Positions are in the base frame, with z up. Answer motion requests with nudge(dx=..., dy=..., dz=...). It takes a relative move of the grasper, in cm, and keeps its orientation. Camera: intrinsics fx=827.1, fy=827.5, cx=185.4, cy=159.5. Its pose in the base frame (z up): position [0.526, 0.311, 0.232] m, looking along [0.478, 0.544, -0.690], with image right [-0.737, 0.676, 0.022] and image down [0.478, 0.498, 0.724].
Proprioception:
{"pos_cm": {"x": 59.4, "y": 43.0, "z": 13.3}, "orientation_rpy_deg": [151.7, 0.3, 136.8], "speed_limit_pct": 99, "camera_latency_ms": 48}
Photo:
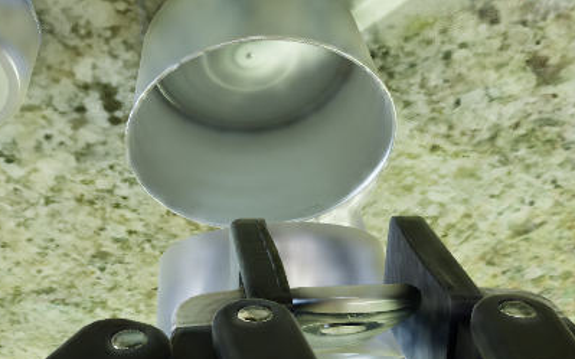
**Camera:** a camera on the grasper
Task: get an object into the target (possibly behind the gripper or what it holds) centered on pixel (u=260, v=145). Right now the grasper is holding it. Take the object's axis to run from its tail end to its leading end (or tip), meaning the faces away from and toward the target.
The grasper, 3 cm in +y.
nudge(dx=0.0, dy=3.0, dz=0.0)
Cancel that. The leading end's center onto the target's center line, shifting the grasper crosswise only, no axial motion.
nudge(dx=-0.6, dy=-0.7, dz=0.0)
